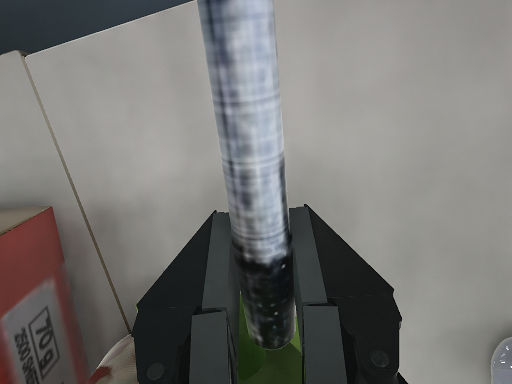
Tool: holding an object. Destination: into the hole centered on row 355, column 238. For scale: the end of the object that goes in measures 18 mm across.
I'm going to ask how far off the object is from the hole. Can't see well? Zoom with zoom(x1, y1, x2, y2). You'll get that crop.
zoom(120, 94, 410, 384)
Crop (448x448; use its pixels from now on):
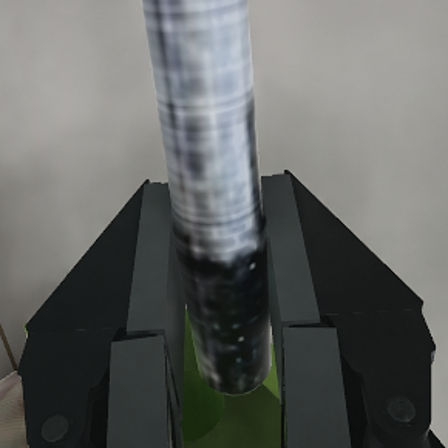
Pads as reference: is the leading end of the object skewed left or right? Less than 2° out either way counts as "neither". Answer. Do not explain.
neither
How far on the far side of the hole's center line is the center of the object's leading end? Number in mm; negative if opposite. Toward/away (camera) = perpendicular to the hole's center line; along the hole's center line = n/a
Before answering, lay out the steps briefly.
Leading end at (235, 372), hole at (183, 404)
Gap along the axis ≈ 2.5 mm
Pushed straight in, it lands at (236, 380)
Its miss has a component of 14.6 px away from the camera
Scale that way ≈ 3.62 px/mm
Offset = 14.6 / 3.62 = 4.0 mm
Final answer: 4.0
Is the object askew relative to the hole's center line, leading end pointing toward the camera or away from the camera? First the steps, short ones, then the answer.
If it were straight, the object would be seen about 41° from end-on
It's seen about 43° from end-on
Its tail end leans 43 - 41 = 2° away from the camera, so its leading end points toward the camera
Final answer: toward
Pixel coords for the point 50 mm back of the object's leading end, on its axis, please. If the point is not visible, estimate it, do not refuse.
(215, 185)
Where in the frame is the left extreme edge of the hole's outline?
(141, 412)
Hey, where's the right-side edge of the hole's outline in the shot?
(224, 397)
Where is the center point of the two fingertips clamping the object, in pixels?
(221, 229)
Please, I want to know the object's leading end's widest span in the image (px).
65 px
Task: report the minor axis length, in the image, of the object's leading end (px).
51 px
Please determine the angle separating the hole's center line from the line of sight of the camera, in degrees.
39°
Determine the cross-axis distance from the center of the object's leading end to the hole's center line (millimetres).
13.6 mm
